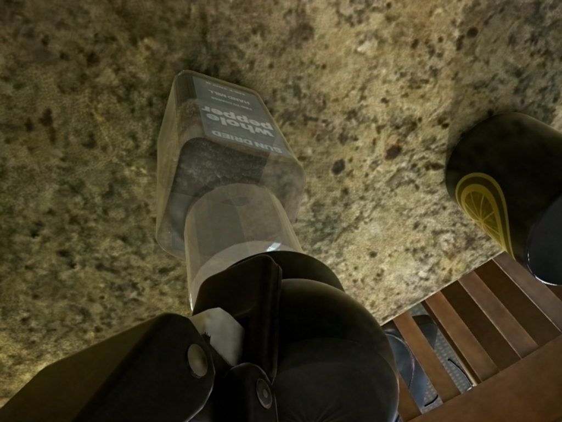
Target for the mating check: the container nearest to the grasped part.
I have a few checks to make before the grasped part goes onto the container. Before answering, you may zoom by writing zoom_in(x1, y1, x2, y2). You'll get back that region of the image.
zoom_in(130, 132, 420, 422)
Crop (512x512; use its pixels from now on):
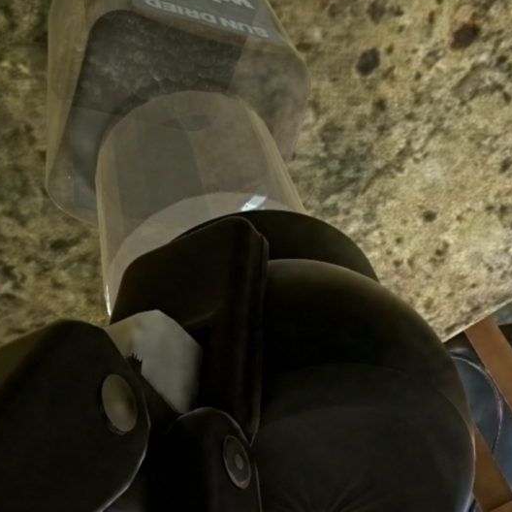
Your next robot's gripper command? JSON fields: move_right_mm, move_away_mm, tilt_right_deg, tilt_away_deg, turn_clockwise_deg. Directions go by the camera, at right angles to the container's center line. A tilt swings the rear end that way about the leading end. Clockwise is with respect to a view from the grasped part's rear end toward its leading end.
{"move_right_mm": -3.9, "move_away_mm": 0.1, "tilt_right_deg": -2, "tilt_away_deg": 6, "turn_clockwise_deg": 0}
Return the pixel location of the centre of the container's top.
[217, 285]
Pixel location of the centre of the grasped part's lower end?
[251, 329]
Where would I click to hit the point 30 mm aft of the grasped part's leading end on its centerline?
[293, 451]
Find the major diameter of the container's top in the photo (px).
221 px
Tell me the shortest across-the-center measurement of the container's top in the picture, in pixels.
171 px
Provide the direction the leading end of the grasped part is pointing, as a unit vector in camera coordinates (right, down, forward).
[-0.22, -0.39, 0.89]
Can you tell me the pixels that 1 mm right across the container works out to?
5.3
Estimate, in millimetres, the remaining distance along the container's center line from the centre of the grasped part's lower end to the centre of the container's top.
14.0 mm
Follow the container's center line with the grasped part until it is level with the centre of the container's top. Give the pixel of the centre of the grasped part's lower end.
[237, 279]
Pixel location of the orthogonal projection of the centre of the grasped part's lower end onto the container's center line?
[230, 335]
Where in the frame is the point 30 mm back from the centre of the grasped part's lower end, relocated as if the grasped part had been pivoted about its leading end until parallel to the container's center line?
[291, 468]
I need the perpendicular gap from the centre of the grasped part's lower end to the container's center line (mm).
3.9 mm
